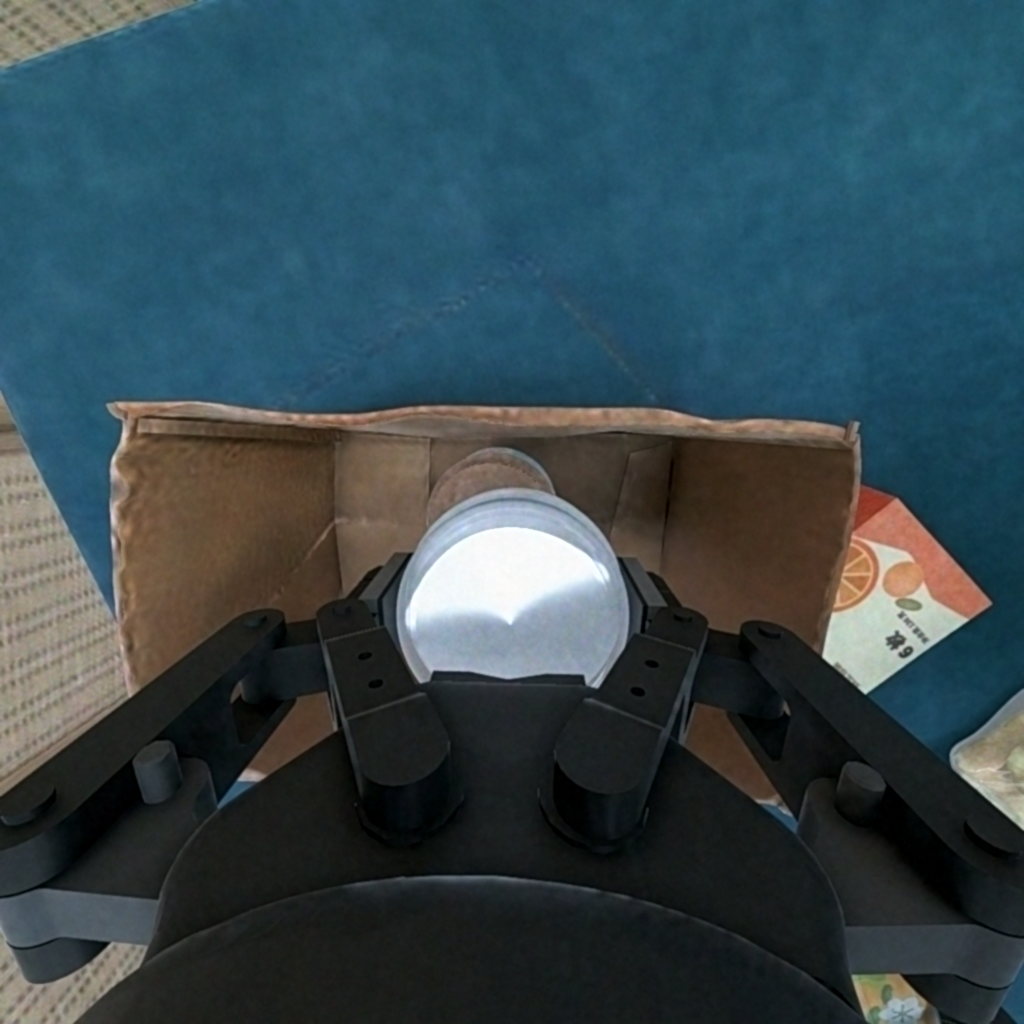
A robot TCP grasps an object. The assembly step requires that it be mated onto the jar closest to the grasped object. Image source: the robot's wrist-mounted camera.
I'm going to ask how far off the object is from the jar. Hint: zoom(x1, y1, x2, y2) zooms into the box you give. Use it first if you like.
zoom(350, 380, 740, 770)
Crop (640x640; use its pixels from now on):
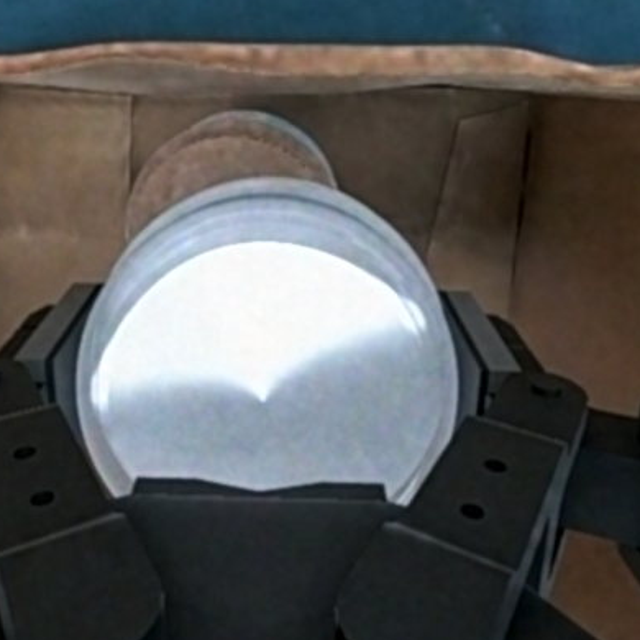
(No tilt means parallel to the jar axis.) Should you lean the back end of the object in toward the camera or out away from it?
away
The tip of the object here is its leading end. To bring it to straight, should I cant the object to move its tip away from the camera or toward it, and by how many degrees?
Tip toward the camera, 7°
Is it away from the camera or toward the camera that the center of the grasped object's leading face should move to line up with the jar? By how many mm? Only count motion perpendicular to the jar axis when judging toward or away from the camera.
Toward, 4.7 mm
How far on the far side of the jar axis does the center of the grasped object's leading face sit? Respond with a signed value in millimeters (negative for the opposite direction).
4.7
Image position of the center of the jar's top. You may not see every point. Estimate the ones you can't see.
(231, 242)
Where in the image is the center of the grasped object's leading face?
(270, 340)
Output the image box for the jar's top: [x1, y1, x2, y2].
[128, 139, 334, 339]
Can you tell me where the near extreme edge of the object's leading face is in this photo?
(303, 180)
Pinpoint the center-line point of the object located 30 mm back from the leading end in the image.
(265, 386)
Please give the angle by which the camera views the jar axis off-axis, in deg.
15°
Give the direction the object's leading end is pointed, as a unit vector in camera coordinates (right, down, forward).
[0.03, -0.09, 0.99]
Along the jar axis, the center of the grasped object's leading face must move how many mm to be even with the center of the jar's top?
Hard to tell from nearly end-on: roughly 49 to 71 mm. A look from the side would help.
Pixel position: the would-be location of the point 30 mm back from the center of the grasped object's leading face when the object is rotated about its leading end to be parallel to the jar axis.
(265, 405)
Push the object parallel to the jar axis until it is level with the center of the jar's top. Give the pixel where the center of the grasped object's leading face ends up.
(276, 266)
